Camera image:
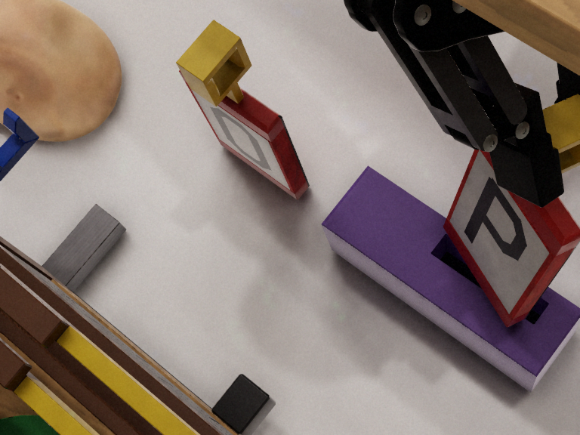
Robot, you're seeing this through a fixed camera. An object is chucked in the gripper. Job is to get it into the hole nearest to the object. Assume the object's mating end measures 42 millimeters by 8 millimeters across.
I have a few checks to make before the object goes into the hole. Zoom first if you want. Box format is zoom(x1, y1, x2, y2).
zoom(260, 90, 580, 410)
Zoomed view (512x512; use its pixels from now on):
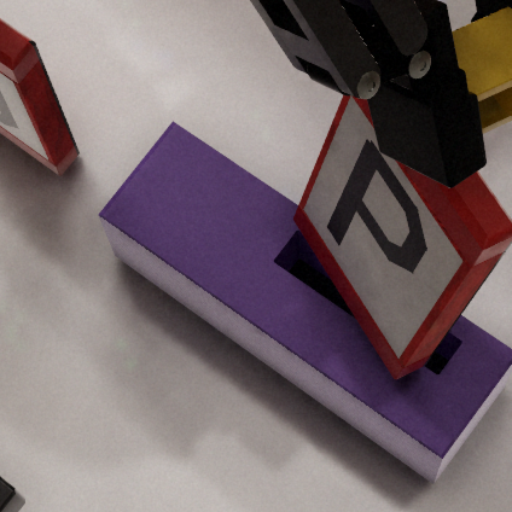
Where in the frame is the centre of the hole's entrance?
(366, 300)
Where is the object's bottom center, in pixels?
(357, 291)
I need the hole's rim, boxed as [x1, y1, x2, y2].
[272, 229, 463, 375]
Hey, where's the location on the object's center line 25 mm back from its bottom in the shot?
(383, 243)
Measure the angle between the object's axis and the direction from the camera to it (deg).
26
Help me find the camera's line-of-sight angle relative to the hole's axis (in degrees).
16
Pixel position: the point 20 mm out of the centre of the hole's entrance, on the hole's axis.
(368, 274)
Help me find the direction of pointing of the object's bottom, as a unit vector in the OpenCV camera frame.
[-0.04, 0.44, 0.90]
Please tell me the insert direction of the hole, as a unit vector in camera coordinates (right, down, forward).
[0.16, 0.33, 0.93]
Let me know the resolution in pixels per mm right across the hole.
4.7
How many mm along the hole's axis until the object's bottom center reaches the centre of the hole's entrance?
3.4 mm
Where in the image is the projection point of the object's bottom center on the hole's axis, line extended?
(366, 296)
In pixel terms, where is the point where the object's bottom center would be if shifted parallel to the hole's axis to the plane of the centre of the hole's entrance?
(356, 296)
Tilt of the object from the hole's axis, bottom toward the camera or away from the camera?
toward
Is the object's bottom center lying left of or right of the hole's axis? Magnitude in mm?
2.1 mm left
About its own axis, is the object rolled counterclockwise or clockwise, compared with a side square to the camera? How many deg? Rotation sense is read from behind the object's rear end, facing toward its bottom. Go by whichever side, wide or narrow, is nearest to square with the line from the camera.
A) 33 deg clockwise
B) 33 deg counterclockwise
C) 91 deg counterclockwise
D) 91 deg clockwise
A
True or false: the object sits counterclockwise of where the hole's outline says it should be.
False.
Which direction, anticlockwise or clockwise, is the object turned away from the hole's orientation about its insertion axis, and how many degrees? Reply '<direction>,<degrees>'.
clockwise,24
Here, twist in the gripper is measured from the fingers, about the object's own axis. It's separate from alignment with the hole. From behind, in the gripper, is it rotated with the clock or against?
with
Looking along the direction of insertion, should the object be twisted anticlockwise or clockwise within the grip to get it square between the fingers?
anticlockwise
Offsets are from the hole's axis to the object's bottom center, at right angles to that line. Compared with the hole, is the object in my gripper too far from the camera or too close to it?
It's too far from the camera.
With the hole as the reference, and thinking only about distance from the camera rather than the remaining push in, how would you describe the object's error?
Further from the camera than the target
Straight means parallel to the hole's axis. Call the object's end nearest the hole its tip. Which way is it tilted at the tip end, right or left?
left
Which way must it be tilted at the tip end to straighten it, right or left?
right
